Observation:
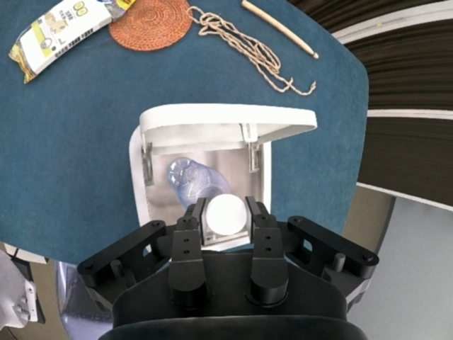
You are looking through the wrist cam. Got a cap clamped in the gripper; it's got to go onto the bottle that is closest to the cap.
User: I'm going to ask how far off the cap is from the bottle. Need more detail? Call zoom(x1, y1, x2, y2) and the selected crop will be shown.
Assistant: zoom(170, 150, 270, 250)
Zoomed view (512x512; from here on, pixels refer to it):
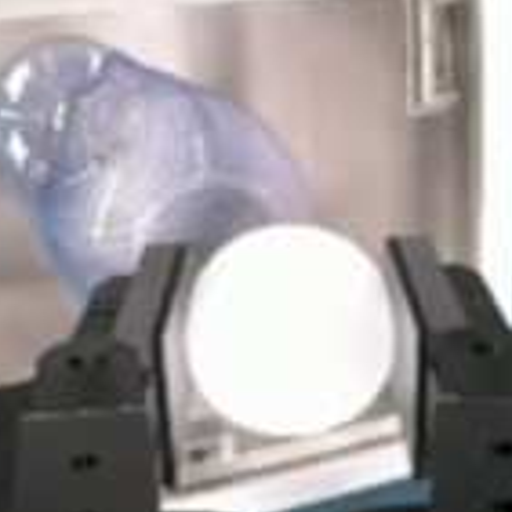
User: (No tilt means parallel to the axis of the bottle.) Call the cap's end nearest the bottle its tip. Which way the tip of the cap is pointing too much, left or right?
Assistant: It points too much to the right.
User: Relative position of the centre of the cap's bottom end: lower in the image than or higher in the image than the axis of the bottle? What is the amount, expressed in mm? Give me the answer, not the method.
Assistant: Lower, 0.5 mm
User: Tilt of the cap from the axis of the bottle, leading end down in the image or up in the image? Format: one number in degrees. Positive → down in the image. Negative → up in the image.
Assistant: -2.4
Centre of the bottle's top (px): [213, 251]
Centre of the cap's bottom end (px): [289, 318]
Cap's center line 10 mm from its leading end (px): [290, 346]
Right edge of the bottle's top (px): [290, 241]
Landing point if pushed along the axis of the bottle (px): [216, 253]
